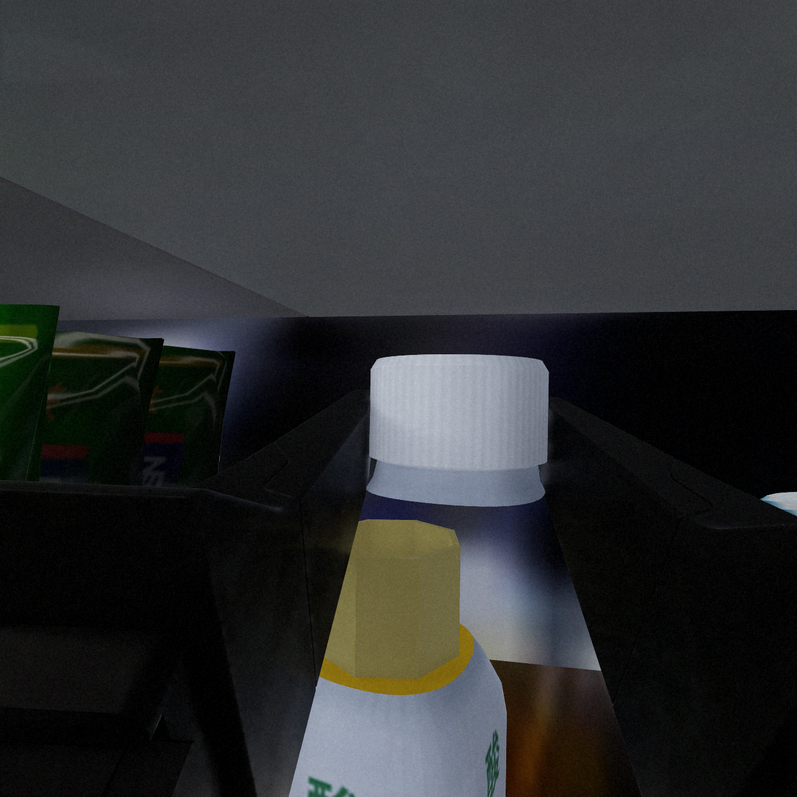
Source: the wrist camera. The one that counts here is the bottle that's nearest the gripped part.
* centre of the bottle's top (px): x=390, y=536
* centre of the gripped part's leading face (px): x=455, y=487
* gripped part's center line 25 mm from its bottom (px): x=457, y=368
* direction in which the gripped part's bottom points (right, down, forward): [-0.02, 1.00, 0.00]
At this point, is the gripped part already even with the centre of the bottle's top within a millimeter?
no
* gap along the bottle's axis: 11.7 mm
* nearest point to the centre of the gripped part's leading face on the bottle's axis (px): x=391, y=483
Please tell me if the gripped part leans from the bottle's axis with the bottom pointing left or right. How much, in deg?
0°
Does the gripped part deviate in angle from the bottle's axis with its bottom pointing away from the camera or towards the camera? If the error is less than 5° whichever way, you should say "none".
none
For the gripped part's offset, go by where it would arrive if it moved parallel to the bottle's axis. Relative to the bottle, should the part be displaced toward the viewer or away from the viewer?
Away from the viewer
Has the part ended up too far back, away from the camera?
No
